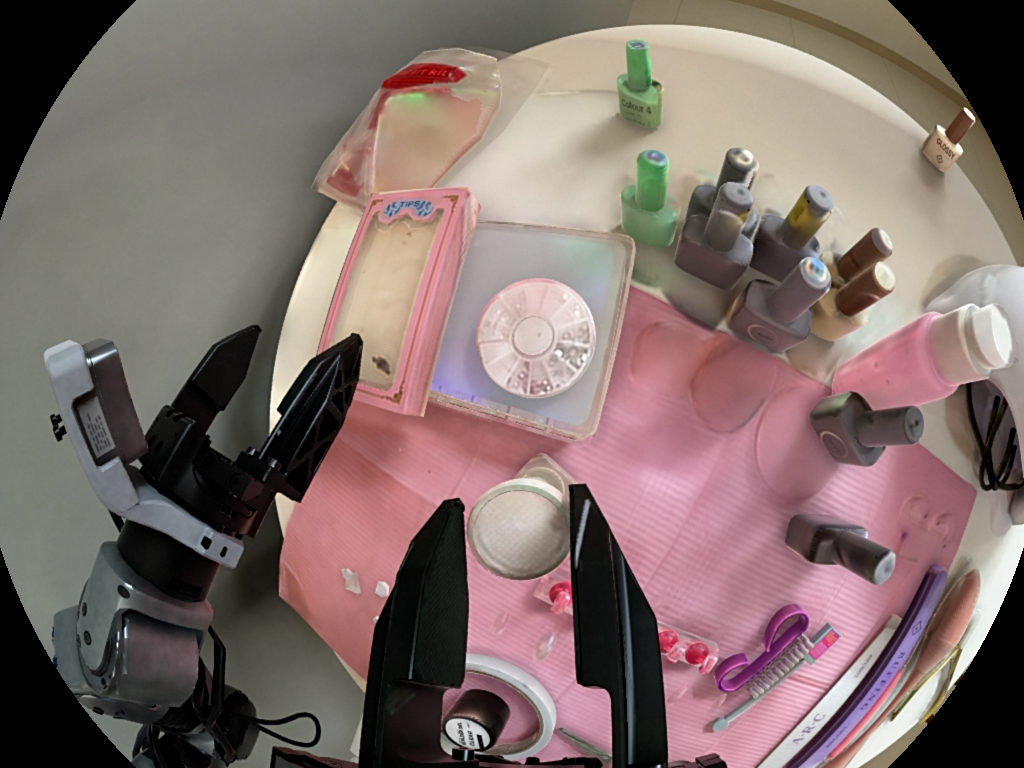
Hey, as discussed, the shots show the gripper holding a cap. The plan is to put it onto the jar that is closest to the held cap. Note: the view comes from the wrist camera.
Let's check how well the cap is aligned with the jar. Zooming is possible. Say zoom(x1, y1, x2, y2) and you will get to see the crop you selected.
zoom(450, 440, 650, 640)
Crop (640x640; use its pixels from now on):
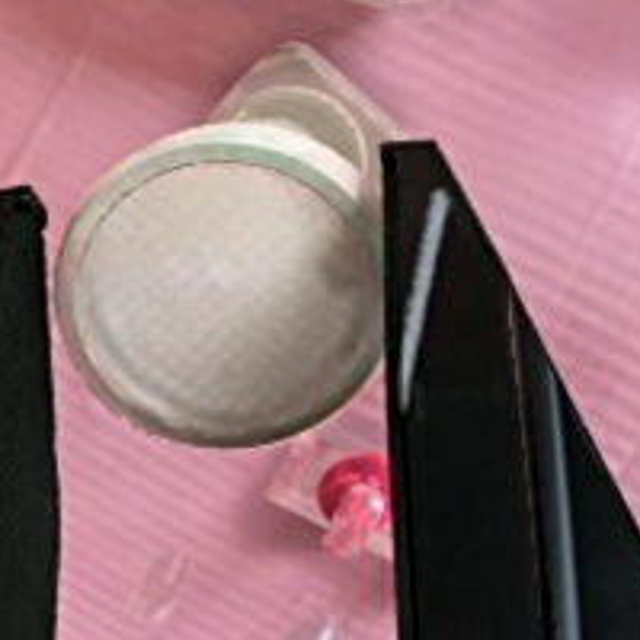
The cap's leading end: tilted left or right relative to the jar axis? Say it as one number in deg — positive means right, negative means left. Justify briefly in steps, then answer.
Leading end at (234, 281)
10 mm back along its center line: (214, 314)
If it were straight, that would be at (204, 309)
The difference has a component of 10.4 px right
At about 11.59 px/mm, that's 10.4 / 11.59 = 0.9 mm
Its tail end leans asin(0.9 / 10) = 5° that way, so its leading end points left
So: -5
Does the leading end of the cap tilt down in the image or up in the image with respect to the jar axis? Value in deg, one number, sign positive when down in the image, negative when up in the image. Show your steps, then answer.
Leading end at (234, 281)
10 mm back along its center line: (214, 314)
If it were straight, that would be at (204, 309)
The difference has a component of 4.5 px down in the image
At about 11.22 px/mm, that's 4.5 / 11.22 = 0.4 mm
Its tail end leans asin(0.4 / 10) = 2° that way, so its leading end points up in the image
So: -2
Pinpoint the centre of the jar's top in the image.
(281, 166)
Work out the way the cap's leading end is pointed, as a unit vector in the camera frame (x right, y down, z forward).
[0.19, 0.09, 0.98]
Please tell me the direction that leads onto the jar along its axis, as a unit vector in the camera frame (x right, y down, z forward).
[0.28, 0.13, 0.95]
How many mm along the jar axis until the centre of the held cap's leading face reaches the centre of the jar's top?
Unclear when looking along the axis: probably 69 to 89 mm. A side view would help.
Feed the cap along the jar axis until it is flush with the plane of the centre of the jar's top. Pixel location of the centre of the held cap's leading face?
(360, 159)
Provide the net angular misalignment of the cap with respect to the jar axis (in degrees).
6°
